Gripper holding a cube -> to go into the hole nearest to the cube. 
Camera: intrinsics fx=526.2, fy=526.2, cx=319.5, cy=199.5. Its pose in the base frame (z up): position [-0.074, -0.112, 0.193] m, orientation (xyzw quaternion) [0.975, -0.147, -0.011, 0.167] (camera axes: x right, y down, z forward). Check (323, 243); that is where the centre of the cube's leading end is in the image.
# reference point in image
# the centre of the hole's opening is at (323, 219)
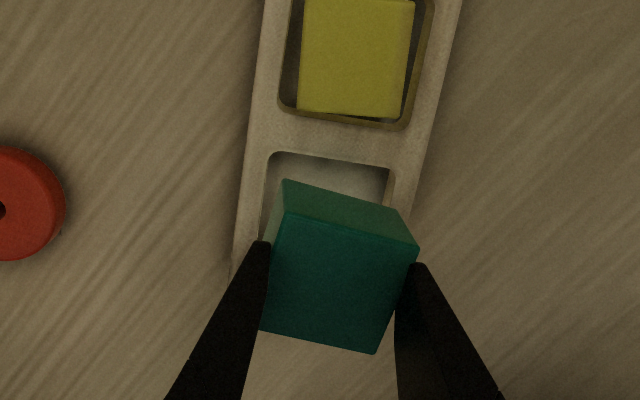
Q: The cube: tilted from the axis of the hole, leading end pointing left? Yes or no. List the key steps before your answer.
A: Leading end at (323, 243)
20 mm back along its center line: (331, 279)
If it were straight, that would be at (325, 277)
The difference has a component of 5.1 px right
At about 4.08 px/mm, that's 5.1 / 4.08 = 1.2 mm
Its tail end leans asin(1.2 / 20) = 3° that way, so its leading end points left
Answer: yes
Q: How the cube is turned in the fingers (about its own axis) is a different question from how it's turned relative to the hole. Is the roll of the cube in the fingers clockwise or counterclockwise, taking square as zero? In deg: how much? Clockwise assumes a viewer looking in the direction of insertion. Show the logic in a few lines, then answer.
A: Across its leading end, its midline runs from (265, 228) to (378, 258)
Square in the fingers, that would run from (263, 235) to (380, 251)
So it's rolled about 8° clockwise
Answer: 8 degrees clockwise
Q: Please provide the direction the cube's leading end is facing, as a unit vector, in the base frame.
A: [-0.05, 0.05, -1.00]
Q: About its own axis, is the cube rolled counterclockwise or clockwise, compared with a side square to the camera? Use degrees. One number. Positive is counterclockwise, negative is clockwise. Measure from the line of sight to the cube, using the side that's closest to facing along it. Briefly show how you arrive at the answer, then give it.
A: Across its leading end, its midline runs from (265, 228) to (378, 258)
Square to the camera, that would run from (264, 257) to (381, 230)
So it's rolled about 30° clockwise
Answer: -30
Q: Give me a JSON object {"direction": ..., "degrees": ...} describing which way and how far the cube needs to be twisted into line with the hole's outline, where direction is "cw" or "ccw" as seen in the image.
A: {"direction": "ccw", "degrees": 8}
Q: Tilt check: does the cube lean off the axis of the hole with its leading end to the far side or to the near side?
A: near side
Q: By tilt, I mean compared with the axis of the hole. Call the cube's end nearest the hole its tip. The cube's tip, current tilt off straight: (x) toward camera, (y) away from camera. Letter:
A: x
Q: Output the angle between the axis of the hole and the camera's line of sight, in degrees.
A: 21
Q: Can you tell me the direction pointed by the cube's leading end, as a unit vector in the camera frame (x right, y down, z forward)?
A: [-0.09, -0.36, 0.93]
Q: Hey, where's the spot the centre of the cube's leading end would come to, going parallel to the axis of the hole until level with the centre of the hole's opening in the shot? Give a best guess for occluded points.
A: (321, 218)
